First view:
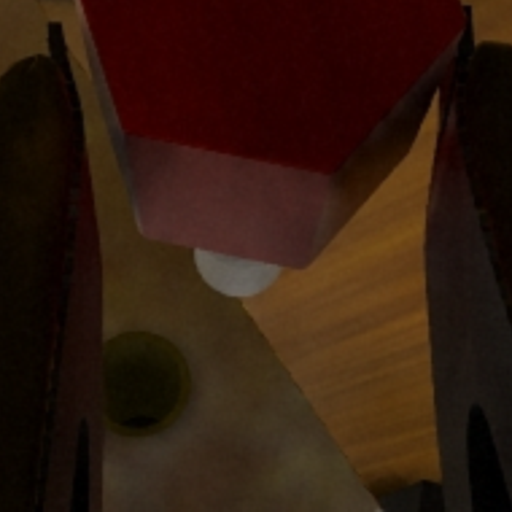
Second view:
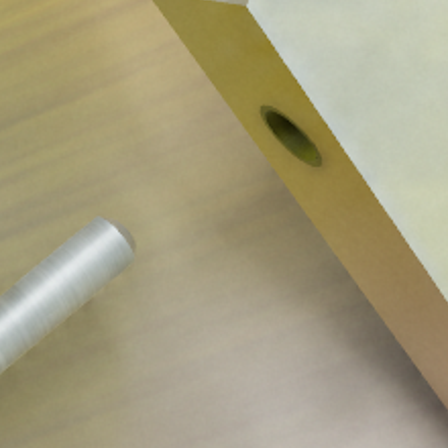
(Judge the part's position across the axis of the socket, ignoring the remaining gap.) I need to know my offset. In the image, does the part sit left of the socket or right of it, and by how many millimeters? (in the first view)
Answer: Right of it, 9.3 mm
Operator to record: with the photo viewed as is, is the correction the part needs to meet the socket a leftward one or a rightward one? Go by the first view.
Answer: Leftward
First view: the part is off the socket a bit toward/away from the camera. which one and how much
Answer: away, 6.0 mm
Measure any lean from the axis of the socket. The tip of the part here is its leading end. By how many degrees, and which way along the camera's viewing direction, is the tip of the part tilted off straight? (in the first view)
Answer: 8.5° away from the camera
